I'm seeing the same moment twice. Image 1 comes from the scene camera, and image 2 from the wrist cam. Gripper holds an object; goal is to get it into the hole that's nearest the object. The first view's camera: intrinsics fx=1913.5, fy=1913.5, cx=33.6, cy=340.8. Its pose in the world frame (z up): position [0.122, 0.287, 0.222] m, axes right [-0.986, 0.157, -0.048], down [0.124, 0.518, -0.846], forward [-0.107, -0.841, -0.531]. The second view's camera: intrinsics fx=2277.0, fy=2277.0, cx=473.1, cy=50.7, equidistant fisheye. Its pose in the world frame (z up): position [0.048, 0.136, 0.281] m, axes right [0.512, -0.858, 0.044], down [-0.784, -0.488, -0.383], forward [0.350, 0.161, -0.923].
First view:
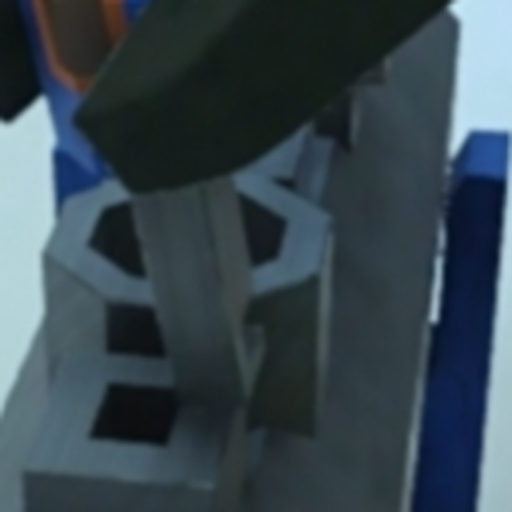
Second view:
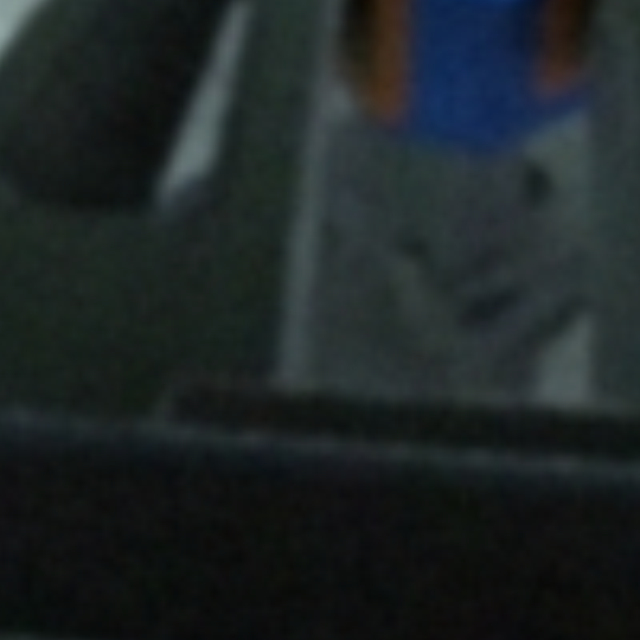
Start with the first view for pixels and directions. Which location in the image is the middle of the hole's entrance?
(136, 413)

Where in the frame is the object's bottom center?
(222, 376)

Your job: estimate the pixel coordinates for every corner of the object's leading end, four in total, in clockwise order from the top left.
(199, 344), (266, 346), (247, 410), (177, 407)

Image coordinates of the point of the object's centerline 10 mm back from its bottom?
(203, 285)

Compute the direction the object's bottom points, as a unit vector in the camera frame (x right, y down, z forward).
[0.22, 0.75, 0.62]

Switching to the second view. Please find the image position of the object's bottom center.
(444, 260)

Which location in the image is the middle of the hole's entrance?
(483, 168)

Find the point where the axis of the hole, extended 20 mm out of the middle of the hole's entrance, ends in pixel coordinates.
(499, 59)

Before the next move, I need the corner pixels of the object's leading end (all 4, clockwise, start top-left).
(376, 236), (450, 197), (513, 284), (438, 325)

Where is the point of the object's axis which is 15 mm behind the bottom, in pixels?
(454, 141)

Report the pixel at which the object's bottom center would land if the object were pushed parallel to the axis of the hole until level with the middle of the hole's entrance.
(443, 267)

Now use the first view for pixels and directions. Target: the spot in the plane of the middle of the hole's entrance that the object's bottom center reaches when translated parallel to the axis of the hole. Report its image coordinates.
(222, 393)

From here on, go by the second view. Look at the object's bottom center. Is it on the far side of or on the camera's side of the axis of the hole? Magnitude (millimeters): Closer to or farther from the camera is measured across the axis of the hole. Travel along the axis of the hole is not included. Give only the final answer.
7.6 mm to the camera's side

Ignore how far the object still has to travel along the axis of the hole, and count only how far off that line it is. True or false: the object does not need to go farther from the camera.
False

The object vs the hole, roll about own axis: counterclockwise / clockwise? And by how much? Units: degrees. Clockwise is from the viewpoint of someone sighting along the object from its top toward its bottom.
5 degrees clockwise

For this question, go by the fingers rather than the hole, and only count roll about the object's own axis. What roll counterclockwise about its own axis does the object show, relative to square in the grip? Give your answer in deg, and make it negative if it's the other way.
+35

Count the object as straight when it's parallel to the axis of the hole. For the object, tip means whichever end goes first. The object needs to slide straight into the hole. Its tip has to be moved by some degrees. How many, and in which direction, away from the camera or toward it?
12 degrees, away from the camera.

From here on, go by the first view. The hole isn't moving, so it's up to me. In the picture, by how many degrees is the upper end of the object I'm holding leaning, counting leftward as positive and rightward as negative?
9°

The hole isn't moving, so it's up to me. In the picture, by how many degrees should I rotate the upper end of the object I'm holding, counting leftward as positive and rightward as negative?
-9°
